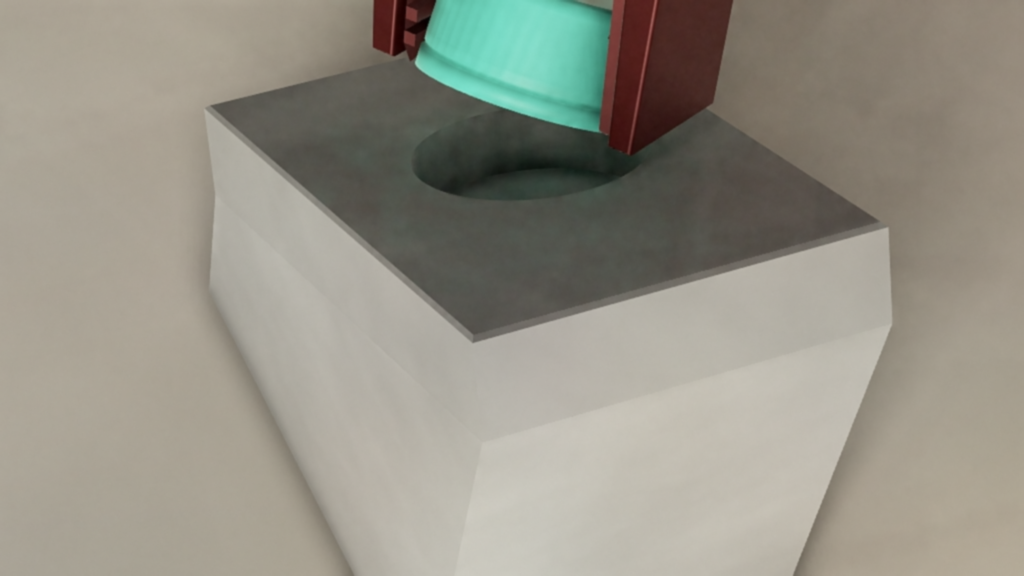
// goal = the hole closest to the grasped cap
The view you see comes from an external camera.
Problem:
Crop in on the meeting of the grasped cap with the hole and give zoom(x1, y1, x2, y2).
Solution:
zoom(230, 0, 660, 430)
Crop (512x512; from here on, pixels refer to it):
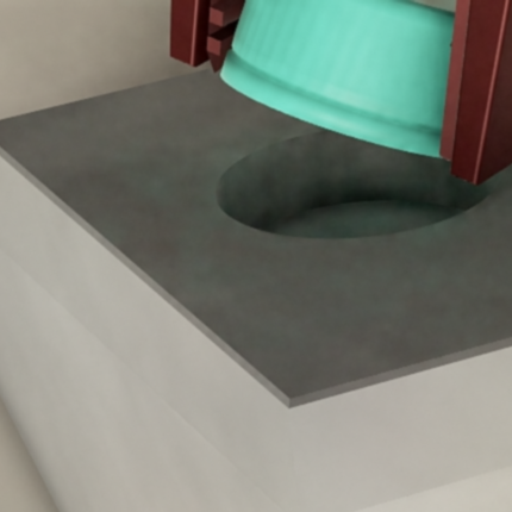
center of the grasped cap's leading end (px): (350, 113)
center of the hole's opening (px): (357, 180)
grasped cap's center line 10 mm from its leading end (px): (374, 36)
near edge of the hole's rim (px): (362, 237)
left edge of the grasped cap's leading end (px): (220, 74)
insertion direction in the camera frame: [0.08, 0.90, 0.42]
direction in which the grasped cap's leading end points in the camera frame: [-0.30, 0.93, 0.20]
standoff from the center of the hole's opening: 9.1 mm
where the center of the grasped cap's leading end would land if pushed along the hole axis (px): (356, 182)
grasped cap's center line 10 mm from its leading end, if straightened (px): (343, 37)

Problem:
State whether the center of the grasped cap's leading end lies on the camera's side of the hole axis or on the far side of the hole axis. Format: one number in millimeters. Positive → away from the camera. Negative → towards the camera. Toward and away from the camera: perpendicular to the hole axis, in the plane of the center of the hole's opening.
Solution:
-0.5

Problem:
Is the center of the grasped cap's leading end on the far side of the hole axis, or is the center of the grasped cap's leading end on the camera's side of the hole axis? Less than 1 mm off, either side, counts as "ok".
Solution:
ok

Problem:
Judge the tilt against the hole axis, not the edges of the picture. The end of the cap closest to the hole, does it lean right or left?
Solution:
It leans left.

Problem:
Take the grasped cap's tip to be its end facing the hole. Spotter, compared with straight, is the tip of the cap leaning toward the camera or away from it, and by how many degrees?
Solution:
Toward the camera, 12.2°

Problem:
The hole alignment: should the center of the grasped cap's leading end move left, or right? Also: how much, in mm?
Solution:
right, 0.2 mm
